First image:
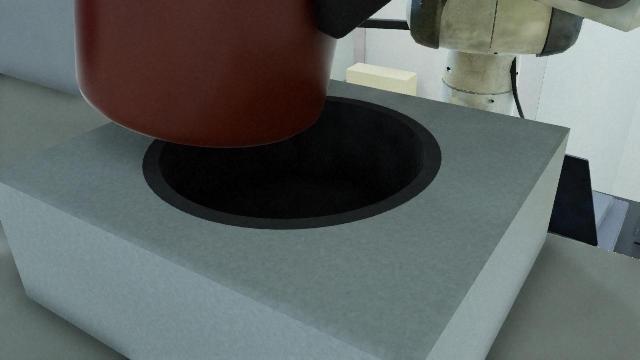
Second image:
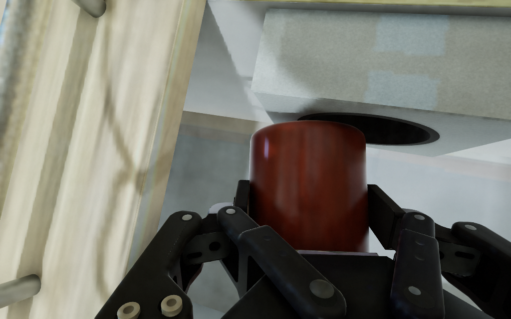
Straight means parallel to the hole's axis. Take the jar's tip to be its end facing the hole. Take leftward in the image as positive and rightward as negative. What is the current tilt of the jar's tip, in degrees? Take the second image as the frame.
10°

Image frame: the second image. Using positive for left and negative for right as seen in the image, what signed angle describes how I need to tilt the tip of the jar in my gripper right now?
-10°

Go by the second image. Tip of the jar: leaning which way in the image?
Left

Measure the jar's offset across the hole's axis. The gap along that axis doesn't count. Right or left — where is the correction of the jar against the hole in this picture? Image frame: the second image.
Right

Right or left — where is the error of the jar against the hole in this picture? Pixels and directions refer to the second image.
Left

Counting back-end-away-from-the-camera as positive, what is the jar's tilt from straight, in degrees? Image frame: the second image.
-4 degrees

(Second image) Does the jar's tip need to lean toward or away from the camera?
It needs to lean toward the camera.

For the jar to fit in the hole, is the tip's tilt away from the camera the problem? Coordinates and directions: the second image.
Yes
